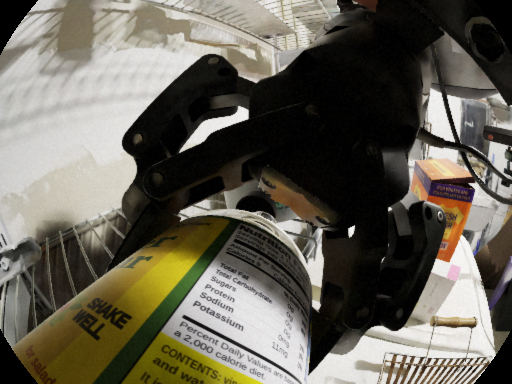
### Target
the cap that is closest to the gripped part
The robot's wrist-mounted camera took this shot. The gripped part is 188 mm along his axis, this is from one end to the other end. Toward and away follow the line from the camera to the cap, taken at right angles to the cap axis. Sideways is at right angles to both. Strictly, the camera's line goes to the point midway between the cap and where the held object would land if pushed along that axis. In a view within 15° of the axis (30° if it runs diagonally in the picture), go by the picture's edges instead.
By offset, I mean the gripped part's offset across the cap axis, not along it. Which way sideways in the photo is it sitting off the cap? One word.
right
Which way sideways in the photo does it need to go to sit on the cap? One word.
left
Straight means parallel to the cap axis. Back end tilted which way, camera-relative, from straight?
Toward the camera.
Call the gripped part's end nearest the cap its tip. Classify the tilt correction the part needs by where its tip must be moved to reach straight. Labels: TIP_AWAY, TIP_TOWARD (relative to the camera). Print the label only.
TIP_TOWARD
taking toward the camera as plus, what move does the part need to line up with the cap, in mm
+3.2 mm
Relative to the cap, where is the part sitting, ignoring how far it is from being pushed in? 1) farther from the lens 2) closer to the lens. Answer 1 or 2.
1
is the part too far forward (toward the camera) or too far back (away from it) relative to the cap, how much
too far back, 3.2 mm
